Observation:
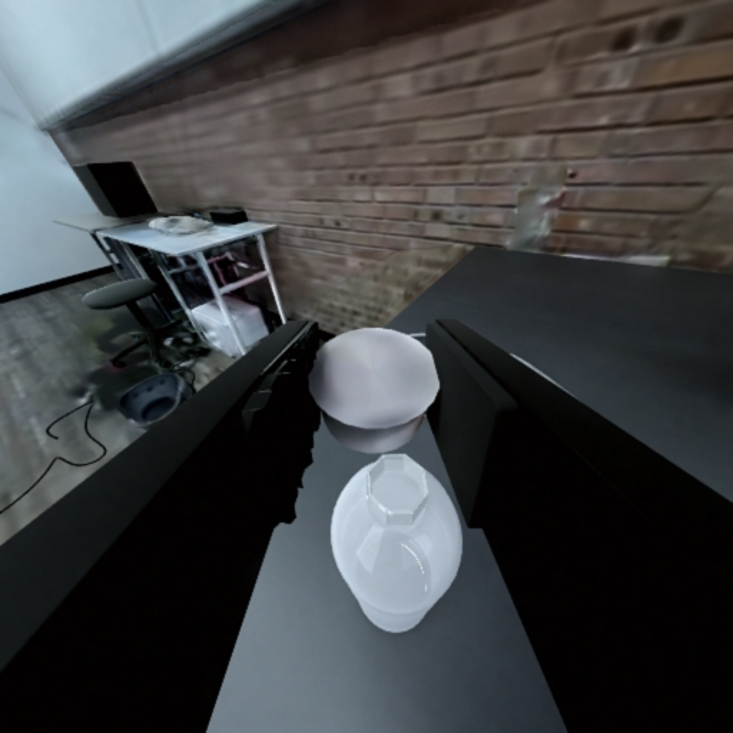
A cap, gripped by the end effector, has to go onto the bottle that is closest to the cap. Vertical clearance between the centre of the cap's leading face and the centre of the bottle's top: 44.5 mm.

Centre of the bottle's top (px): [396, 481]
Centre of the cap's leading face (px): [372, 404]
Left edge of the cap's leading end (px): [322, 403]
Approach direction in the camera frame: [0.06, 0.76, 0.65]
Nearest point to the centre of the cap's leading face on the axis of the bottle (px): [398, 413]
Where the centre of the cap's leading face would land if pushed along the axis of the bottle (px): [377, 472]
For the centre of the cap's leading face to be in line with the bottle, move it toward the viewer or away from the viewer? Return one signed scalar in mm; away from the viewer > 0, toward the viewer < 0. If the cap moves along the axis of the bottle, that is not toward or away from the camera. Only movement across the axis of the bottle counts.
-3.4
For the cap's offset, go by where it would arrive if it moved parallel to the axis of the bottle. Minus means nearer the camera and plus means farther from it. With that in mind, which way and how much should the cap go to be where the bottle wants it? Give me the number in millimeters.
-3.4 mm
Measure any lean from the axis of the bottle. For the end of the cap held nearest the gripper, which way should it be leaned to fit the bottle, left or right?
left
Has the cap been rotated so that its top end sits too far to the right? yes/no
yes
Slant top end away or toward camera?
away
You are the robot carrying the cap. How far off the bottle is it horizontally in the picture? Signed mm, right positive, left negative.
-7.9 mm
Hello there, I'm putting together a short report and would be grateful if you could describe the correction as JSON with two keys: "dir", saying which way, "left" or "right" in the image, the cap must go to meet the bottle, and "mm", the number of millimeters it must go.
{"dir": "right", "mm": 7.9}
